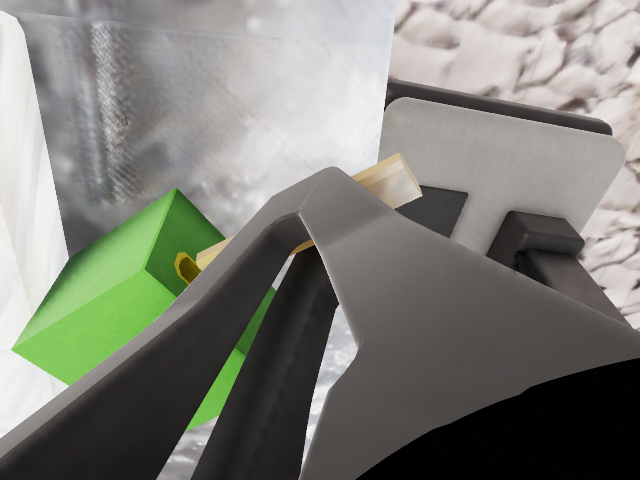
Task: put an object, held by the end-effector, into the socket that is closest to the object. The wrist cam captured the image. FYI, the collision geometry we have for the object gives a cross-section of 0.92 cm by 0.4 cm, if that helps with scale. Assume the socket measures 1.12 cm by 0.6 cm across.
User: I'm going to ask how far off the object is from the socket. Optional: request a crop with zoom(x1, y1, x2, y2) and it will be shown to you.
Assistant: zoom(140, 230, 240, 330)
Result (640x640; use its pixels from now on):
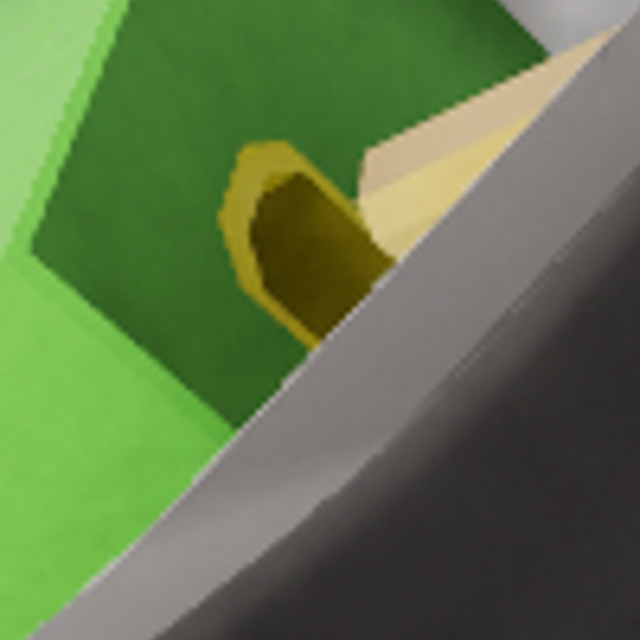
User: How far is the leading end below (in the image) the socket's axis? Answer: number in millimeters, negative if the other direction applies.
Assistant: -0.4
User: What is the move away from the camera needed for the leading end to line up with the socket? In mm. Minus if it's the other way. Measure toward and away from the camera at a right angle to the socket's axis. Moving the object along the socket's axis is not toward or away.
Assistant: -0.3
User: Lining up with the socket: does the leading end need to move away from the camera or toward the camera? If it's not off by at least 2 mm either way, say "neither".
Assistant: neither
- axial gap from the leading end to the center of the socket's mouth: 3.5 mm
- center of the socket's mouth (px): [379, 317]
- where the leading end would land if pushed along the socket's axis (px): [377, 304]
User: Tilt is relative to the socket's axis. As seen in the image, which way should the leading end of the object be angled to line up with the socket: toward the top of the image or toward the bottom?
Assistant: bottom
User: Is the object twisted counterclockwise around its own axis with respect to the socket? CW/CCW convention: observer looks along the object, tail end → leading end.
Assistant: yes
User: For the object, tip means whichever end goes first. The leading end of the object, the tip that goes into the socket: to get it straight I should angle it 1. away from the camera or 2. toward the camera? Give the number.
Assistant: 2
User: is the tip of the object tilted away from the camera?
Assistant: yes
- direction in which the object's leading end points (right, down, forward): [-0.85, 0.39, 0.36]
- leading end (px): [462, 255]
